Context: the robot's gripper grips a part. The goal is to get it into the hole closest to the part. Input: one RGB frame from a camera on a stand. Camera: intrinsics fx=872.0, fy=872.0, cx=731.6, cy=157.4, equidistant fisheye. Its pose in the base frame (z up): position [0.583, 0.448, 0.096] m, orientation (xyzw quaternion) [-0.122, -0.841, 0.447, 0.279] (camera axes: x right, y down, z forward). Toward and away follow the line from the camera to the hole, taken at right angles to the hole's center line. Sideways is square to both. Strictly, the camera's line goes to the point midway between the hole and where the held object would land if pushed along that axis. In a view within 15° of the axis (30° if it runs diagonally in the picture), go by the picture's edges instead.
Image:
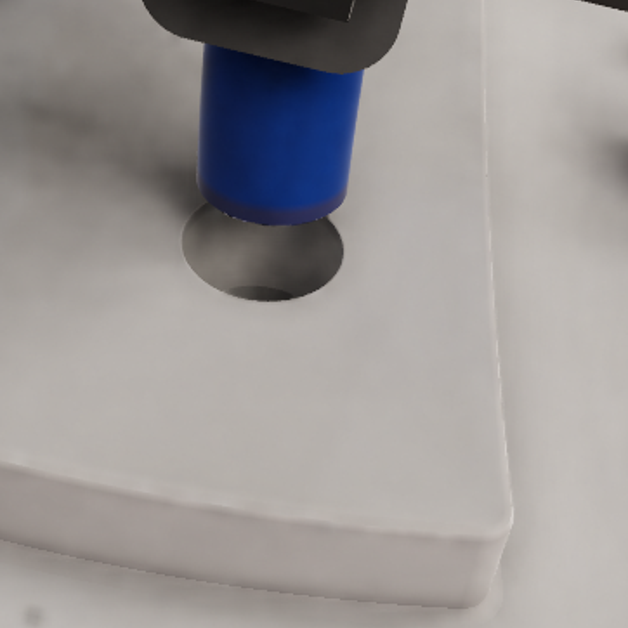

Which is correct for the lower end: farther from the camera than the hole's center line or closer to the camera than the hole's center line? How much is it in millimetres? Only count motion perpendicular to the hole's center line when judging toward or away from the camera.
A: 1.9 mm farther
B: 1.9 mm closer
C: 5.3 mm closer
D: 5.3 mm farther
D
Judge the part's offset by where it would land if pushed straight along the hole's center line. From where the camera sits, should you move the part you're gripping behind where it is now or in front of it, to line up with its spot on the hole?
In front
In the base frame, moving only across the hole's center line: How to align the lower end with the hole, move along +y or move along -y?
+y
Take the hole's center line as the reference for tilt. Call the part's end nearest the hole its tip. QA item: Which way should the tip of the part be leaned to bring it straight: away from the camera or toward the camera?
The tip should be leaned 5° away from the camera.
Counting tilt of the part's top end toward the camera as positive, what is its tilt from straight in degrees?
-5°
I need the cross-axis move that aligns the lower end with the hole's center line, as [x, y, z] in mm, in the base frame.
[1.1, 5.2, 0.0]
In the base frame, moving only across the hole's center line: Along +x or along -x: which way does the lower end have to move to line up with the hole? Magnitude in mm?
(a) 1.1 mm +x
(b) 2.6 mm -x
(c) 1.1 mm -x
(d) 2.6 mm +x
a
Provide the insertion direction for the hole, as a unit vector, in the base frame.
[0.00, 0.00, -1.00]
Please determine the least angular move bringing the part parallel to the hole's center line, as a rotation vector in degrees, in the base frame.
[-5, -1, 0]
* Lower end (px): (272, 184)
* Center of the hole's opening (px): (262, 242)
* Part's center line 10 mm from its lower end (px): (279, 97)
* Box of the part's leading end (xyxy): [196, 146, 346, 229]
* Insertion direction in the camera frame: [-0.36, 0.82, 0.44]
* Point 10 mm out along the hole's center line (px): (269, 159)
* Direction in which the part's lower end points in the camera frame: [-0.31, 0.86, 0.39]
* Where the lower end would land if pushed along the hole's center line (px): (269, 210)
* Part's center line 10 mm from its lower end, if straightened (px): (281, 101)
